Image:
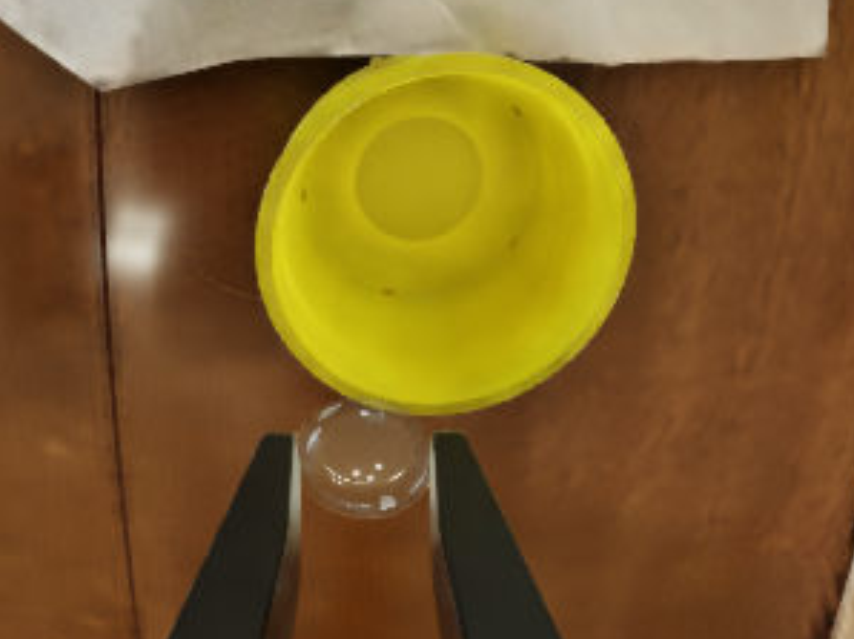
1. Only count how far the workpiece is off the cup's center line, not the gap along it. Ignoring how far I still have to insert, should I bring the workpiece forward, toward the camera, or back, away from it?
I should bring it forward.
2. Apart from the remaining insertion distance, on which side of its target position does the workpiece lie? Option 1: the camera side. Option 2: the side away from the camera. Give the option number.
2
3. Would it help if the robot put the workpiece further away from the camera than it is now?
No
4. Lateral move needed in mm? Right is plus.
21 mm
